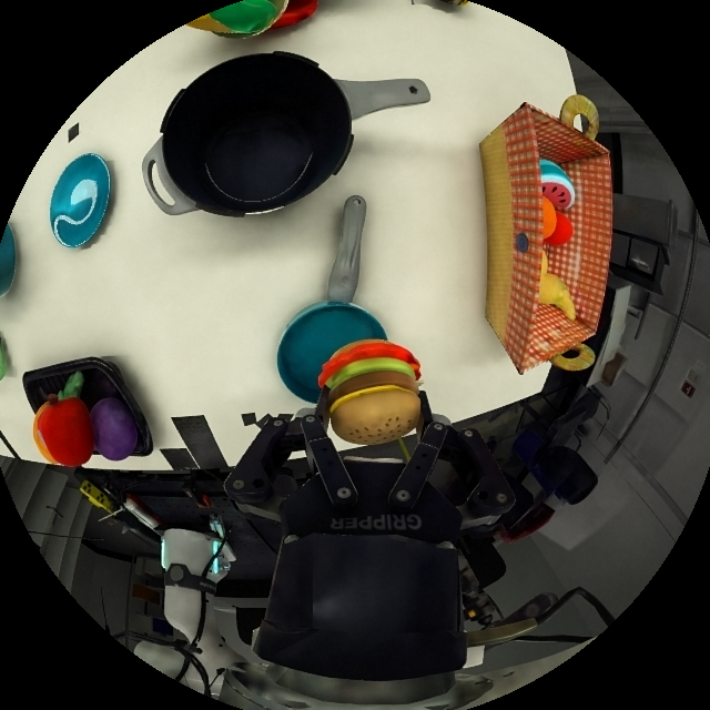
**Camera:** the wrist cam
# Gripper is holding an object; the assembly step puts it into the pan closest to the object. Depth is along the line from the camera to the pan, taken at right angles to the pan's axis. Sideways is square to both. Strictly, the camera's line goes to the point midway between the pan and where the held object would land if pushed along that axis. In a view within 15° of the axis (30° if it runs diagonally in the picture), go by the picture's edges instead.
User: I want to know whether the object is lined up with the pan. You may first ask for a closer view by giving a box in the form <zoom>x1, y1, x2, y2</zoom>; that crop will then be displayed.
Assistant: <zoom>140, 130, 450, 440</zoom>
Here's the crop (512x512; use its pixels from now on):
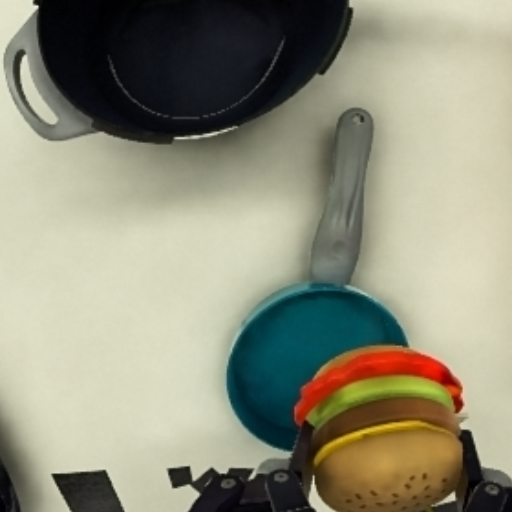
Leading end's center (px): (371, 381)
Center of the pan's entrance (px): (321, 379)
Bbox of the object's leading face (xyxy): [311, 342, 430, 412]
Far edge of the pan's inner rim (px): (353, 442)
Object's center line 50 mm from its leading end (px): (390, 476)
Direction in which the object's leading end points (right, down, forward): [-0.14, -0.80, 0.59]
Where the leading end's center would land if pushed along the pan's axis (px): (348, 341)

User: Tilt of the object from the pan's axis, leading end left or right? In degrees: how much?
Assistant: Right, 14 degrees

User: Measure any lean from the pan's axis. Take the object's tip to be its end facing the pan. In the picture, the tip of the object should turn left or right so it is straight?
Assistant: left

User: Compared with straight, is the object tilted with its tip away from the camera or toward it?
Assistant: It's tilted with its tip toward the camera.

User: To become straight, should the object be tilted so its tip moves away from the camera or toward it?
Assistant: It should be tilted so its tip moves away from the camera.

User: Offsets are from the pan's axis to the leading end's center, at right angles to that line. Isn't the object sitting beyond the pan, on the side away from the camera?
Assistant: No

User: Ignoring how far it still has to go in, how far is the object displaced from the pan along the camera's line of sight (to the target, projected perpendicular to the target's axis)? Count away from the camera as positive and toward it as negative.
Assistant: -15.7 mm
